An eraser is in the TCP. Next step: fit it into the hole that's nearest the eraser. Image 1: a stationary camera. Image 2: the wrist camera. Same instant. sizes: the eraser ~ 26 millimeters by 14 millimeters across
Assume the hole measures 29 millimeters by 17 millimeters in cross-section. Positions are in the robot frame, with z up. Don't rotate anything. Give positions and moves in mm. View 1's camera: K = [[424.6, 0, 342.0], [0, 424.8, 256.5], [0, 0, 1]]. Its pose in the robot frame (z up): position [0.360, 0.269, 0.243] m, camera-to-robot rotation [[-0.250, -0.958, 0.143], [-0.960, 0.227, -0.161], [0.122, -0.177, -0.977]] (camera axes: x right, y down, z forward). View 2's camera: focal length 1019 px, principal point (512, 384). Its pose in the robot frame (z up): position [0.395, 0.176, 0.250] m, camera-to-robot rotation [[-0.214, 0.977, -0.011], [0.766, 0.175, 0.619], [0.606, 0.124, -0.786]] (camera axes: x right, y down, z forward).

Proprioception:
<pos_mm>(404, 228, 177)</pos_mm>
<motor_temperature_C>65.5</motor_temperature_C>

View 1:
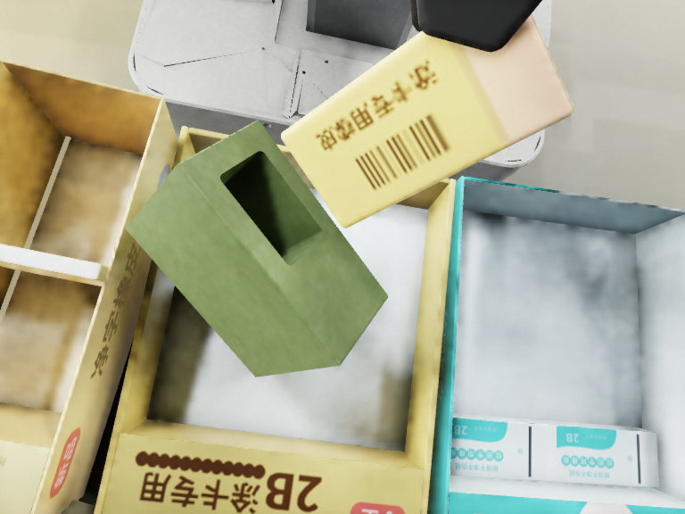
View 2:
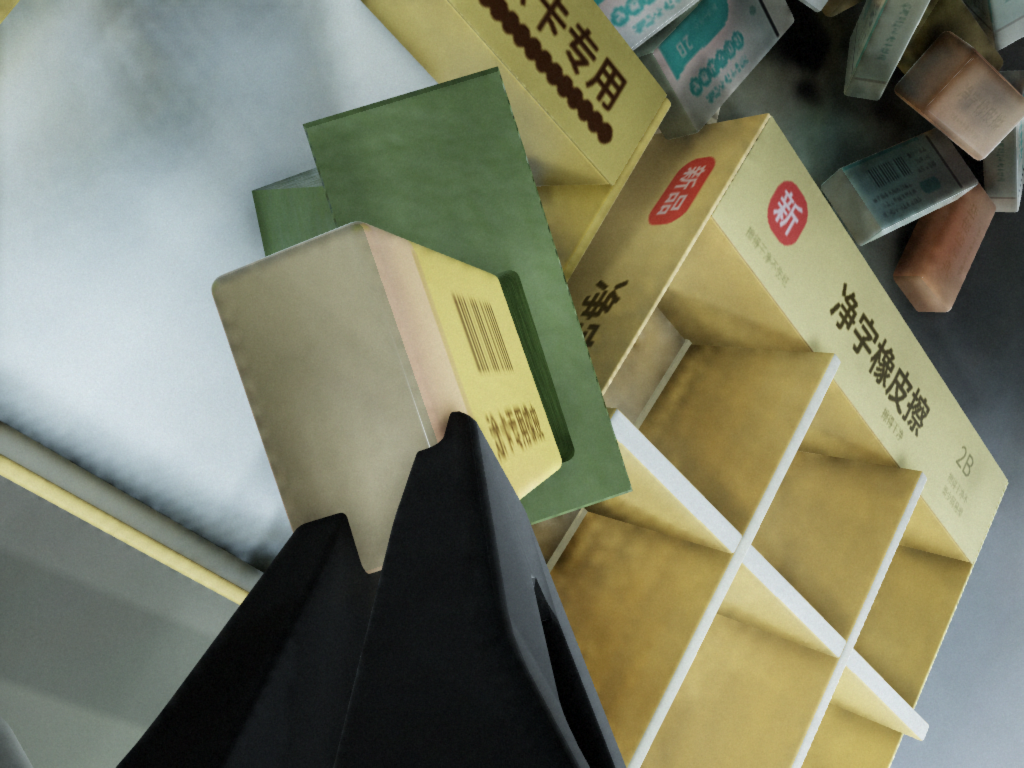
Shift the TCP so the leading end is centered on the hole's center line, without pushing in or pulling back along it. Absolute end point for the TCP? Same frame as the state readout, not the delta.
(403, 230, 178)
